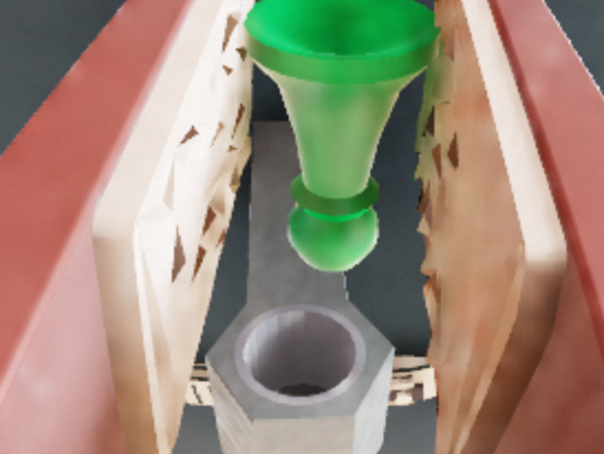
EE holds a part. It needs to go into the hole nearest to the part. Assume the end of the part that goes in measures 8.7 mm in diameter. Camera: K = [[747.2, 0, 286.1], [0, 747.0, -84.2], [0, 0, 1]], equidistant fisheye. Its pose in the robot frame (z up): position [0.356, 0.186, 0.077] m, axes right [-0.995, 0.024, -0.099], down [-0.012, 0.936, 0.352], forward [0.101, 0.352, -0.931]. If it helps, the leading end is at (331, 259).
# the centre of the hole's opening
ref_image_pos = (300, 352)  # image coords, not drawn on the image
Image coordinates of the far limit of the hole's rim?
(301, 310)
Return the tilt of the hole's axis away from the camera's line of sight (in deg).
36.0
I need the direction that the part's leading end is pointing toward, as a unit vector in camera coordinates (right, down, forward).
[-0.01, 0.97, 0.23]
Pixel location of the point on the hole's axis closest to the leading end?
(298, 280)
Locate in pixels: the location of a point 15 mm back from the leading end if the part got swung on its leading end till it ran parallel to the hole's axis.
(333, 145)
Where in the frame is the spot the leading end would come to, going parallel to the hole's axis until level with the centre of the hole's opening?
(329, 331)
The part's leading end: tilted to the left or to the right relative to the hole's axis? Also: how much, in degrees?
1.7° left
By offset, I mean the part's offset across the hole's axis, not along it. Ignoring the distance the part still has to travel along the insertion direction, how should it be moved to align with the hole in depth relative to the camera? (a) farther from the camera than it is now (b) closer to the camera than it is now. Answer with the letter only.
b
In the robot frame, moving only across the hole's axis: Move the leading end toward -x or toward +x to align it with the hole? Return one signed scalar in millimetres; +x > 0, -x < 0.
3
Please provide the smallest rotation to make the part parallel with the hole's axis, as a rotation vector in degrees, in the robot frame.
[-7, 0, 1]
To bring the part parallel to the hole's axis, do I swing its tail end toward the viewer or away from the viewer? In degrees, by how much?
7.3° toward
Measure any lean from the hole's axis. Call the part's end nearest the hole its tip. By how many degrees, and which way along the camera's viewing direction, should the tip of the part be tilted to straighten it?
7.3° away from the camera
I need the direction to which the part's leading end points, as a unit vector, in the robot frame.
[0.02, 0.99, 0.13]
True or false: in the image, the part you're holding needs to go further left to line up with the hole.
True
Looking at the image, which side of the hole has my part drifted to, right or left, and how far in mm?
Right, 3 mm
